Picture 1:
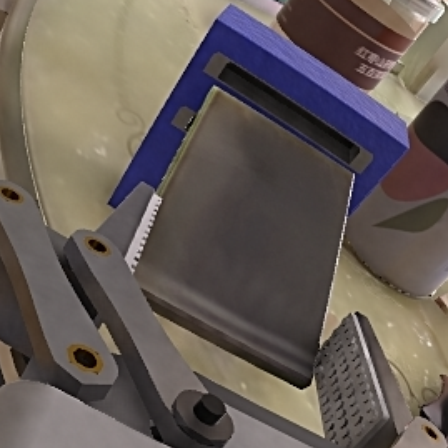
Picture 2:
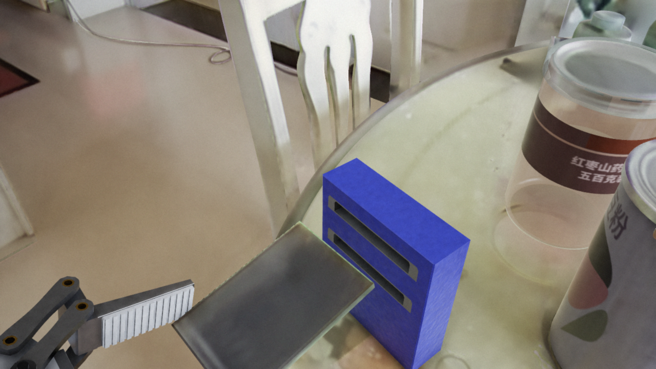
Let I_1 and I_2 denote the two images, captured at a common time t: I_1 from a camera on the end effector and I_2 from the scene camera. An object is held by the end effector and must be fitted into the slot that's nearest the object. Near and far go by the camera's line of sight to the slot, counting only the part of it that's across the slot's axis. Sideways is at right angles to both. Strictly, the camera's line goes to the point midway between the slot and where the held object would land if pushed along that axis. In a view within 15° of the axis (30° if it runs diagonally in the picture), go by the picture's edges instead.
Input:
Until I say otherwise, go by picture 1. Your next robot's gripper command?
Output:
Swing the object's back end 13° closer to the camera, pivoting on its leading end. Move the object 2.4 mm farther from the camera. Then push it straight in.
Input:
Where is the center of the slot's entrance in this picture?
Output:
[290, 113]
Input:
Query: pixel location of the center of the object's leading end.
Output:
[283, 133]
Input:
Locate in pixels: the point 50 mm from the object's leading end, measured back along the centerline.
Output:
[255, 215]
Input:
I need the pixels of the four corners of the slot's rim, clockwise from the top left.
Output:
[228, 60], [362, 149], [349, 164], [217, 77]
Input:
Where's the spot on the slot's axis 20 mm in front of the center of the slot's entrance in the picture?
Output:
[285, 130]
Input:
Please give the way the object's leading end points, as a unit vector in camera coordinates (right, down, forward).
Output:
[0.27, -0.73, 0.63]
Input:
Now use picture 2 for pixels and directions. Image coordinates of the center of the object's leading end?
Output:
[334, 251]
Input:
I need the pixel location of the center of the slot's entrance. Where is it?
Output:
[369, 235]
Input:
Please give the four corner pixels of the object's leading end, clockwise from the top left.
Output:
[299, 219], [373, 281], [374, 287], [301, 225]
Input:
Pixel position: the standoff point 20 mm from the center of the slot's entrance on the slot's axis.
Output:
[346, 248]
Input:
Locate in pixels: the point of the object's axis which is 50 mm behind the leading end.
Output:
[275, 303]
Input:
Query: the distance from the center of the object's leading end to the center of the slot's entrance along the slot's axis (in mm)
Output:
29.0 mm
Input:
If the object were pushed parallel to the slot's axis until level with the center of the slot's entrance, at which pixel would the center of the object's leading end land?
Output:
[368, 231]
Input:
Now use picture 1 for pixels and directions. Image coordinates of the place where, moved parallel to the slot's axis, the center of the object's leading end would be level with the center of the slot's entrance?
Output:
[291, 108]
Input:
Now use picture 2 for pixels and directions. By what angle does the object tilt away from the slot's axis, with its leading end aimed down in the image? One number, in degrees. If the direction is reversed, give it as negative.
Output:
-10
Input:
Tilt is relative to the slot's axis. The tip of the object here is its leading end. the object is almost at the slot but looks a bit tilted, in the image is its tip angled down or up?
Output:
its tip is angled up.
